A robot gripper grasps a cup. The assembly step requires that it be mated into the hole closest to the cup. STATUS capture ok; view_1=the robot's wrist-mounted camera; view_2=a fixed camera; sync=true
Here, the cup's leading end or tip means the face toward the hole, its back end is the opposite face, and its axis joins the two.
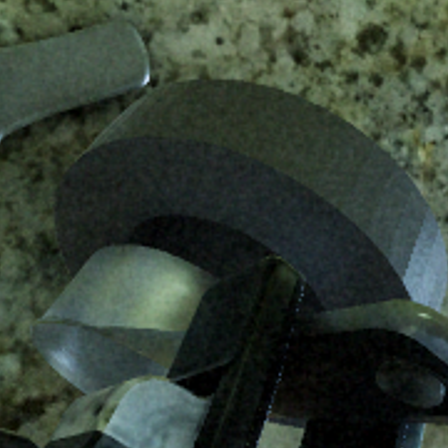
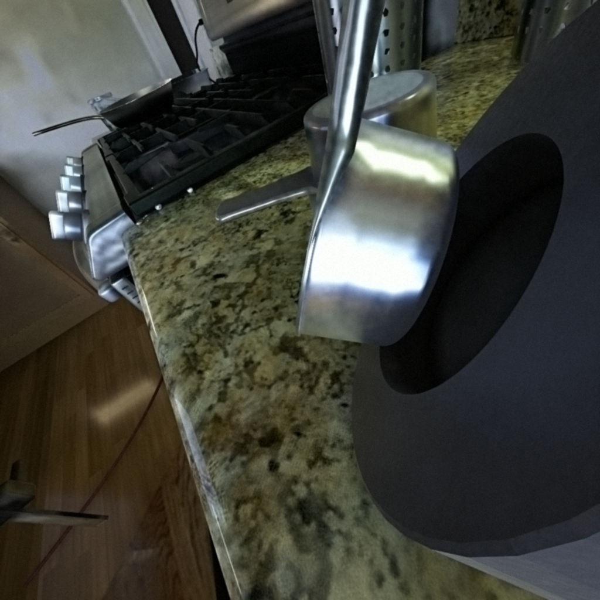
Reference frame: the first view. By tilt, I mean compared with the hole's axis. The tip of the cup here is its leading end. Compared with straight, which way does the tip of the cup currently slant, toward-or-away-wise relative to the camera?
Toward the camera
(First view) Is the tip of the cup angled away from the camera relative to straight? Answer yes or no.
no
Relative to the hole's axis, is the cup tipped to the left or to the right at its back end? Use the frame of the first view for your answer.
Right
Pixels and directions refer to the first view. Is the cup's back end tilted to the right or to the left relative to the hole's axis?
Right
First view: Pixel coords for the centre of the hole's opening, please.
x=219, y=304
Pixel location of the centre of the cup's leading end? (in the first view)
x=181, y=305
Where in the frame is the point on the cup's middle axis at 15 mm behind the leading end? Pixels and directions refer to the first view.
x=155, y=354
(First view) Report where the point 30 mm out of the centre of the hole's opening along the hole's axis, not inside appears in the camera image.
x=165, y=394
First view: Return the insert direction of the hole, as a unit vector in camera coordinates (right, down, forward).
[0.44, -0.62, 0.65]
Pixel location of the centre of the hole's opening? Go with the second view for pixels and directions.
x=436, y=272
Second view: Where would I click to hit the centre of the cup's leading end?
x=408, y=252
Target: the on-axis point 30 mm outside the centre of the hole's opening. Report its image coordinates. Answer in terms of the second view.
x=326, y=229
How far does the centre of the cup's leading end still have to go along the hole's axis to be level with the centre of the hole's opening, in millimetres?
6 mm
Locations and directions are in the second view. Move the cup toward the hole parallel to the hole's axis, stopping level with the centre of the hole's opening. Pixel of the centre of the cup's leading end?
x=429, y=260
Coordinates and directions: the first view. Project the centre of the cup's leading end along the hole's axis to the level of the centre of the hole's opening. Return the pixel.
x=192, y=289
